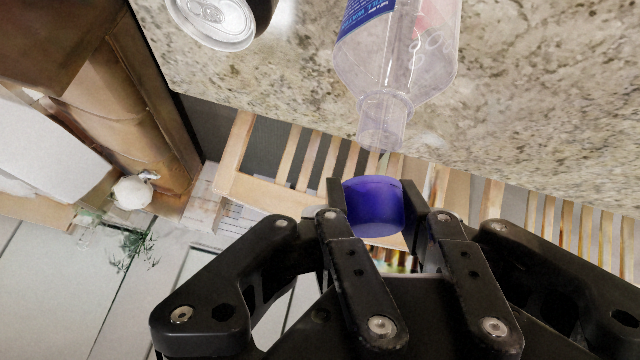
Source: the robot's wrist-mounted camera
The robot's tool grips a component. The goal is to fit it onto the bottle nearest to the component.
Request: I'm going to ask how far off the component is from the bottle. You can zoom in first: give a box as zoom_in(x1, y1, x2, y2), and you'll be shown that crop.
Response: zoom_in(280, 80, 450, 250)
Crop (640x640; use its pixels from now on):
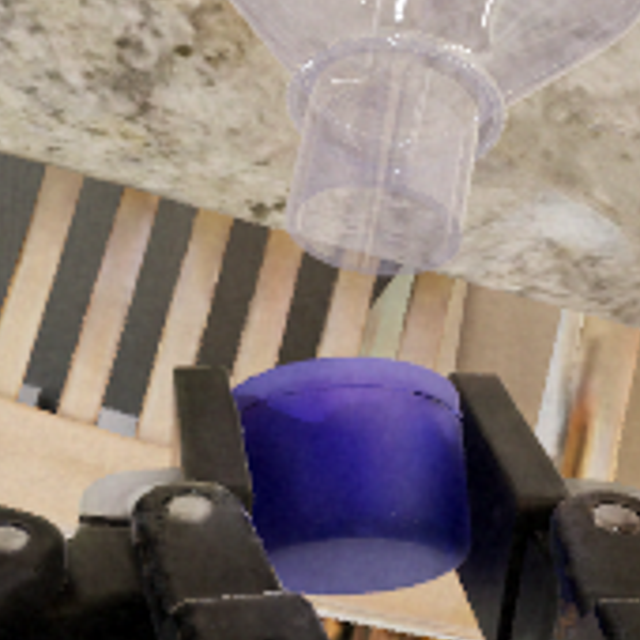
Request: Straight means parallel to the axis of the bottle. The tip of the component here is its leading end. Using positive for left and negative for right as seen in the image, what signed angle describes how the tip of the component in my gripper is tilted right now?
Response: 13°
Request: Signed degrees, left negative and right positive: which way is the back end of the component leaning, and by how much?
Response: +13°
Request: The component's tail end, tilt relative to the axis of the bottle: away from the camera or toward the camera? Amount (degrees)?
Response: 1° toward
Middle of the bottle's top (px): (371, 230)
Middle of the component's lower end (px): (337, 407)
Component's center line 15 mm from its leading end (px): (344, 515)
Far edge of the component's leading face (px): (329, 451)
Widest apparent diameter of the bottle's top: 180 px
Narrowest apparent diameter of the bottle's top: 95 px
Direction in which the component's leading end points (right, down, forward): [0.00, -0.90, 0.43]
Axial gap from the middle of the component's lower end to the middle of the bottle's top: 0.0289 m
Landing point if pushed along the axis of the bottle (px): (371, 223)
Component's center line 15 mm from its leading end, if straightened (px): (317, 513)
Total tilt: 13°
